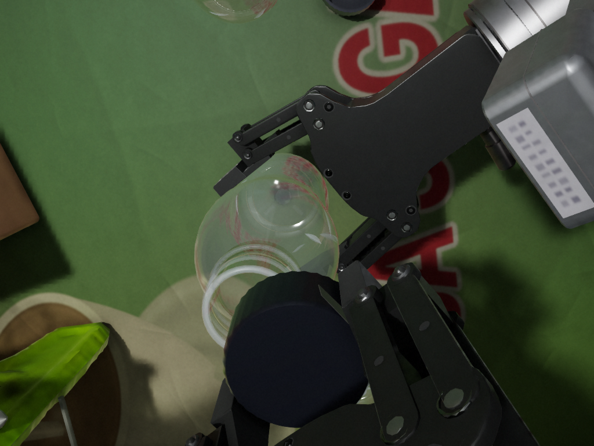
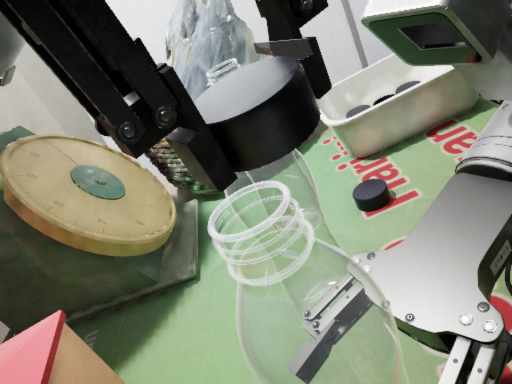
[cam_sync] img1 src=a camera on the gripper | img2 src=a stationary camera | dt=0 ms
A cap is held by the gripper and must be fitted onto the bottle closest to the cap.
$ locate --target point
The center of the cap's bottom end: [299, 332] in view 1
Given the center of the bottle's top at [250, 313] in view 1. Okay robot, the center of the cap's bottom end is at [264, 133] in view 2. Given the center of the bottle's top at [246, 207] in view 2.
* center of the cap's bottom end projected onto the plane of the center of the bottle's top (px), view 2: [289, 185]
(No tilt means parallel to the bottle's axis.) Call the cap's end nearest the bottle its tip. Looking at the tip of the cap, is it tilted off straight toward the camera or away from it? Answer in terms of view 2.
Away
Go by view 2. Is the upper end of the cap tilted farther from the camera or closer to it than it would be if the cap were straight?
closer
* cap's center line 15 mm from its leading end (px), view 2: [244, 95]
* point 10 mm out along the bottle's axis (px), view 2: [234, 185]
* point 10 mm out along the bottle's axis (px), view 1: [246, 326]
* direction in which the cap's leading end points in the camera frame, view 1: [0.02, -0.34, 0.94]
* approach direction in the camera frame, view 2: [0.43, 0.78, 0.46]
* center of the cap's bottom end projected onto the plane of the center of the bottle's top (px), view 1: [301, 303]
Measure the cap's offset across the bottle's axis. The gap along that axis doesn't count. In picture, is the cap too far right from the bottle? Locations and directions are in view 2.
Yes
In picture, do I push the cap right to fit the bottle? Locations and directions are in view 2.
No
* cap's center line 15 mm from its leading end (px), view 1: [298, 363]
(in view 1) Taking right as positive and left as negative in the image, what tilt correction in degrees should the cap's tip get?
2°
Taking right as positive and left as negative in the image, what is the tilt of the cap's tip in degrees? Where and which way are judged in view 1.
-2°
